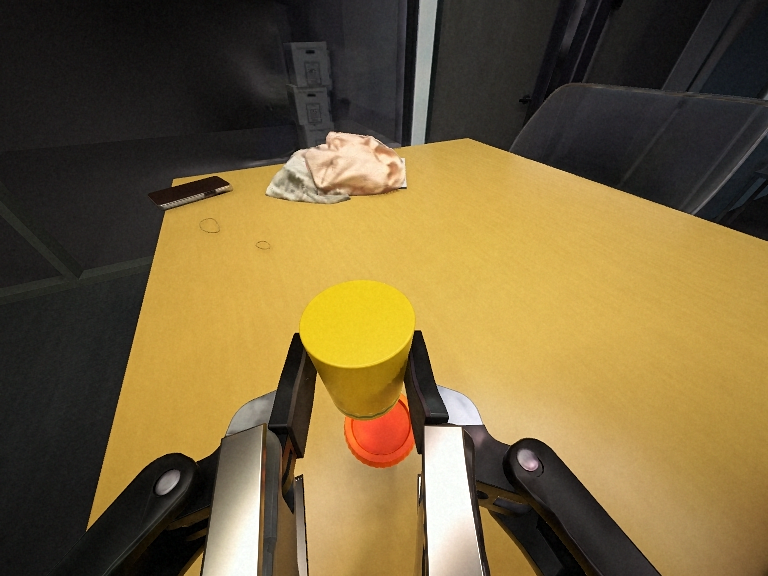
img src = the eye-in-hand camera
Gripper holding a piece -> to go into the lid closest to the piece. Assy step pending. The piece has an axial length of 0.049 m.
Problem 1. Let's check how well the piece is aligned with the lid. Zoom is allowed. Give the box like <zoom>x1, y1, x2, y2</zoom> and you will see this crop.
<zoom>250, 220, 540, 510</zoom>
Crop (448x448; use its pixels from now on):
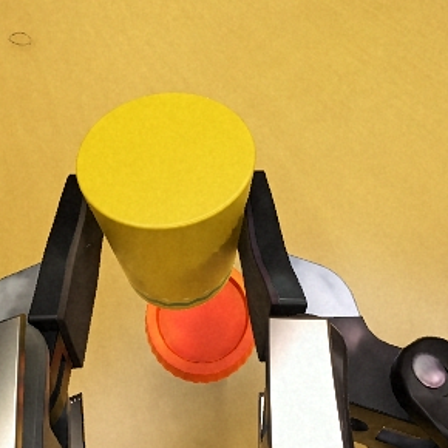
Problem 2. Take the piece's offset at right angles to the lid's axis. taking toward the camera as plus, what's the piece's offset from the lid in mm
+6.7 mm
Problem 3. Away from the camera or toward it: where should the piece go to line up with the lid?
Away from it
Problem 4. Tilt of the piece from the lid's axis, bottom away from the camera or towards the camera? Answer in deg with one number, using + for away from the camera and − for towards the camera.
0
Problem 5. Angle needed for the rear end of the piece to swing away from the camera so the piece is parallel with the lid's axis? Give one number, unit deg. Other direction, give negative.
0
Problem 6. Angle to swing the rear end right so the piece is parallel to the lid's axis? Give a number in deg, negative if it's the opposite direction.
1
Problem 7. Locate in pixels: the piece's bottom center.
(179, 254)
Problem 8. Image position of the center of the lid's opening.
(202, 310)
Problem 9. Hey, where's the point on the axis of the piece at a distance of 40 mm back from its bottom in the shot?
(169, 173)
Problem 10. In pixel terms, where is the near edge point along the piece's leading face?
(181, 311)
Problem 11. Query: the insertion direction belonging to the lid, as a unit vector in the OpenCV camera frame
[0.00, 0.74, 0.67]
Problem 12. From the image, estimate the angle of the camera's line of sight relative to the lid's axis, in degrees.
21 degrees
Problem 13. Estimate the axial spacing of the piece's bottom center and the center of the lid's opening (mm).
61.5 mm
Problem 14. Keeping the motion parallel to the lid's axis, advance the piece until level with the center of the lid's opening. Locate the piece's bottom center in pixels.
(186, 328)
